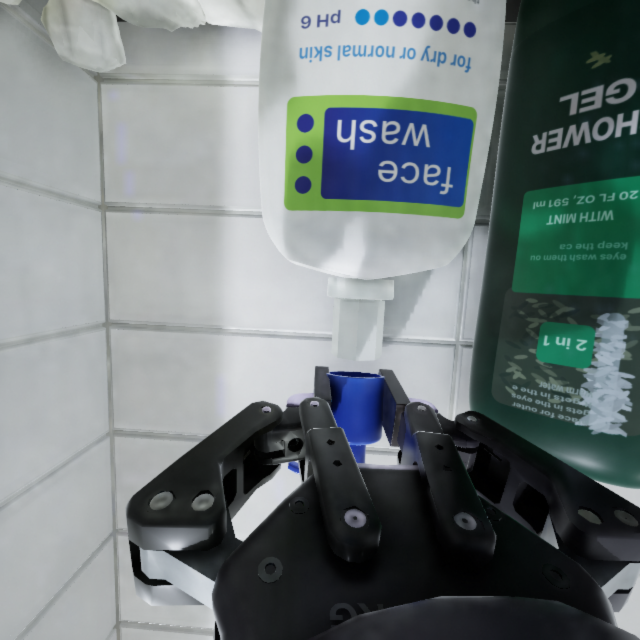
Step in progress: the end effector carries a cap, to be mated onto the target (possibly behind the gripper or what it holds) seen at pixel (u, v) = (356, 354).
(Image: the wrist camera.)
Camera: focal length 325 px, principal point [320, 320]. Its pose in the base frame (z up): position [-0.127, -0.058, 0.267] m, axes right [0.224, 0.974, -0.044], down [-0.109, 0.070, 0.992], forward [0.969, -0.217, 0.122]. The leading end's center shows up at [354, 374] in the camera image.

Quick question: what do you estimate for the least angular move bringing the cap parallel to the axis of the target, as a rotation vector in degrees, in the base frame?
[2, 10, 0]
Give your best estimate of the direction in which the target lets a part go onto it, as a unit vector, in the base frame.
[0.00, 0.00, -1.00]
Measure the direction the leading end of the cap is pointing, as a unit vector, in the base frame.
[0.18, -0.03, -0.98]
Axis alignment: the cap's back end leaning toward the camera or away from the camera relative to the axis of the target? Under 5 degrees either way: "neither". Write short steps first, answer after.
Leading end at [354, 374]
30 mm back along its center line: [352, 434]
If it were straight, that would be at [351, 430]
The difference has a component of 4.8 px toward the camera
At about 0.89 px/mm, that's 4.8 / 0.89 = 5.4 mm
Its back end leans asin(5.4 / 30) = 10° that way, so its leading end points away from the camera
Answer: toward
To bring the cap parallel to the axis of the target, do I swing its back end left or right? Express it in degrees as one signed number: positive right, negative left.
-1
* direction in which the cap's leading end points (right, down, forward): [0.05, -1.00, 0.06]
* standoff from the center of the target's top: 10.1 mm
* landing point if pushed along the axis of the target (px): [356, 354]
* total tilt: 10 degrees
